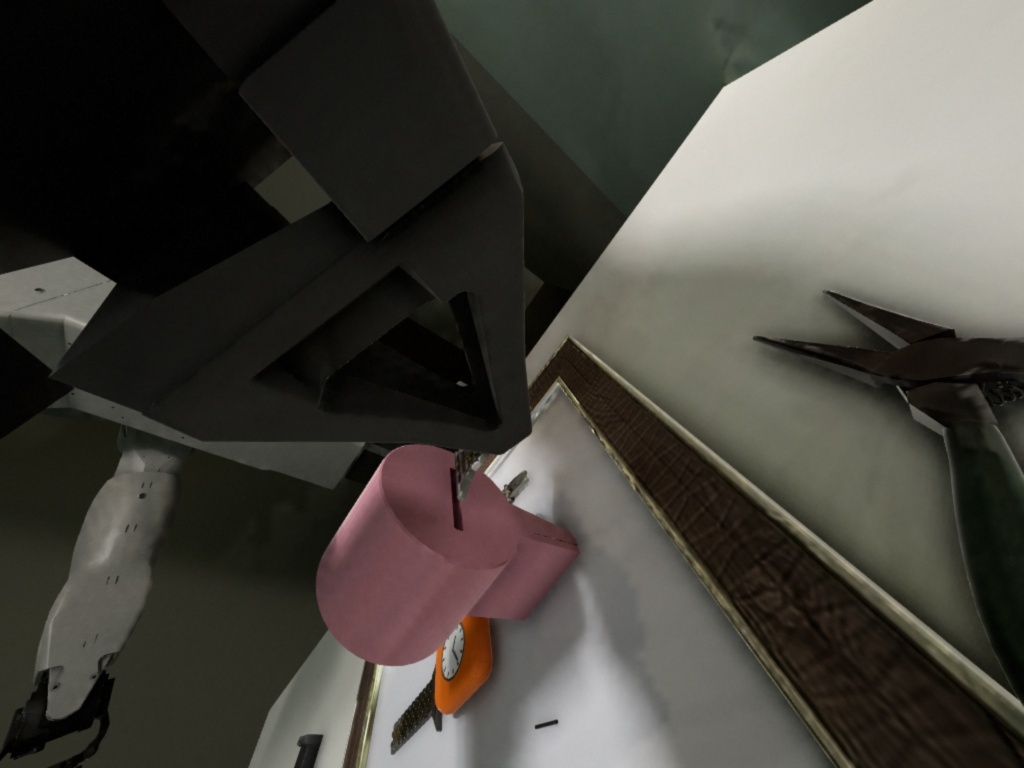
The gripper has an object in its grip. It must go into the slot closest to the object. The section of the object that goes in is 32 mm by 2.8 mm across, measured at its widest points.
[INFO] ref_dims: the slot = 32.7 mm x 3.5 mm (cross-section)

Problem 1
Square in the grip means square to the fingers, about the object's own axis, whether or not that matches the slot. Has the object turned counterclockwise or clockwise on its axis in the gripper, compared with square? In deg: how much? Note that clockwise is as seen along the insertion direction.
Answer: clockwise, 19 degrees
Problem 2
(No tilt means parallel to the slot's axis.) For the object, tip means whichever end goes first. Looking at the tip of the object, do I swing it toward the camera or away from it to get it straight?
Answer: Away
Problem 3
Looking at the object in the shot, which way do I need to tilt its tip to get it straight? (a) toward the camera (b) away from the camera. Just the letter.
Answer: b
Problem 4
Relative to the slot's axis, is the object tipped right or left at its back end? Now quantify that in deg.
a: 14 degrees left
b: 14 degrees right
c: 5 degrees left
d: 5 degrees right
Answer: d
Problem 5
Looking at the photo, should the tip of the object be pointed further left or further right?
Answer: It should be pointed further right.
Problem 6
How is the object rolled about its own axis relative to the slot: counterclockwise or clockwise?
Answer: clockwise
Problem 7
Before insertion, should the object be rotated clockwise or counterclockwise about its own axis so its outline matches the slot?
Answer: counterclockwise
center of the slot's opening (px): (455, 495)
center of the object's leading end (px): (457, 474)
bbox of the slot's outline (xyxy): [450, 467, 463, 531]
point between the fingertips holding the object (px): (503, 426)
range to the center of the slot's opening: 12.3 cm
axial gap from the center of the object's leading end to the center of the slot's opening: 0.69 cm
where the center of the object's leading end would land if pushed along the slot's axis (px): (448, 488)
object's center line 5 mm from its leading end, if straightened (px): (465, 464)
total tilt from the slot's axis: 9 degrees
